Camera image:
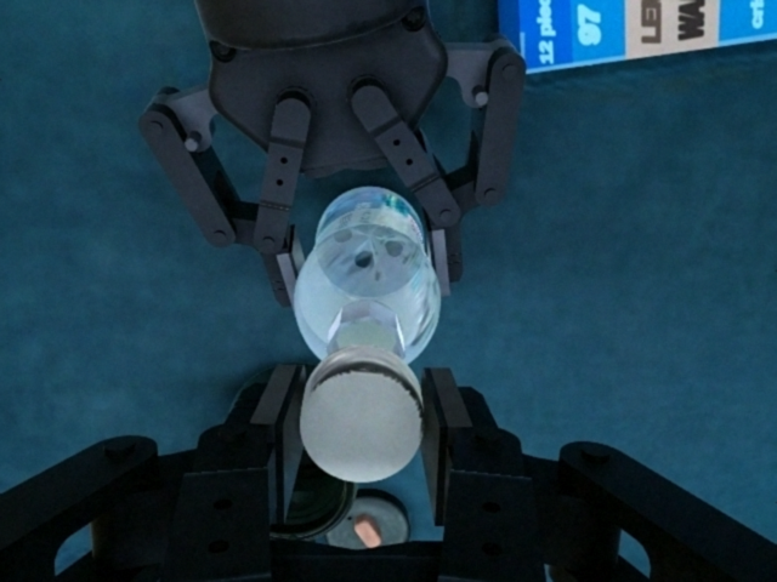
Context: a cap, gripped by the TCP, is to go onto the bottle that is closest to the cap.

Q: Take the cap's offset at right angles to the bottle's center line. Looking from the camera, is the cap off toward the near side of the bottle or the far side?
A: Near side
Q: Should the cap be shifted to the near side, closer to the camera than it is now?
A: No
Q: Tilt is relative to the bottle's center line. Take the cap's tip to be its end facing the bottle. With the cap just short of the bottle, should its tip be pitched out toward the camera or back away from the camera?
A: Out toward the camera
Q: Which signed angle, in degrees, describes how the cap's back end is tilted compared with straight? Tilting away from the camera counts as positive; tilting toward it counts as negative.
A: -6°
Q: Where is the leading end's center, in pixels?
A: [362, 396]
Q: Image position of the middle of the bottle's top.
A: [365, 352]
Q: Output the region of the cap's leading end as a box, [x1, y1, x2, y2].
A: [306, 343, 418, 448]
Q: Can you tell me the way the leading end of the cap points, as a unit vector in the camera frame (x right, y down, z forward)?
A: [-0.03, -0.22, 0.98]
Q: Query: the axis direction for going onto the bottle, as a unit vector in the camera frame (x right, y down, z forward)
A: [-0.02, -0.32, 0.95]
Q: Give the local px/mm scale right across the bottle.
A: 3.1
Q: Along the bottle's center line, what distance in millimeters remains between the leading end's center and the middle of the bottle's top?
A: 33.8 mm
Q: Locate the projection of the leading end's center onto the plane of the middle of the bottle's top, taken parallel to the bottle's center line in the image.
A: [365, 345]
